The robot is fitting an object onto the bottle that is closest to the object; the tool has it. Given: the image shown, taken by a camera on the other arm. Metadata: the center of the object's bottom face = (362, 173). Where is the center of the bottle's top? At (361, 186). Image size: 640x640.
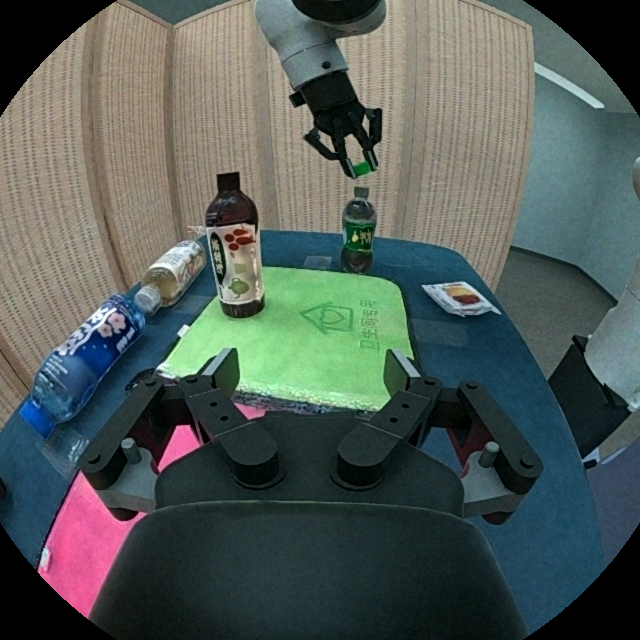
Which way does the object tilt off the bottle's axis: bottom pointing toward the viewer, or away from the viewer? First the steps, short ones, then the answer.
If it were straight, the object would be seen about 87° from end-on
It's seen about 81° from end-on
Its top leans 87 - 81 = 6° toward the viewer, so its bottom points away from the viewer
=> Away
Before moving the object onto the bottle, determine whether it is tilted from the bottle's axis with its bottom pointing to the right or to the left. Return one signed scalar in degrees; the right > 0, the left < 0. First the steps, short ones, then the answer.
Bottom at (362, 173)
10 mm back along its center line: (360, 168)
If it were straight, that would be at (363, 167)
The difference has a component of 2.6 px to the left
At about 0.6 px/mm, that's 2.6 / 0.6 = 4.3 mm
Its top leans asin(4.3 / 10) = 25° that way, so its bottom points to the right
=> 25
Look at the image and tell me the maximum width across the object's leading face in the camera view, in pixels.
18
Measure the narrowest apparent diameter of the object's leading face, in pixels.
3
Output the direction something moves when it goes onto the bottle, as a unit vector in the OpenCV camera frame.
[-0.02, 0.81, 0.59]
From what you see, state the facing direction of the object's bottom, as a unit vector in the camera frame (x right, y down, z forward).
[0.42, 0.71, 0.56]
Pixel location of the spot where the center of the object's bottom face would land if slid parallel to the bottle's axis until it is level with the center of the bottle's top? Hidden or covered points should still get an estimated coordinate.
(362, 186)
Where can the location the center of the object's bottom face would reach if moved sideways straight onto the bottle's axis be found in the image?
(362, 173)
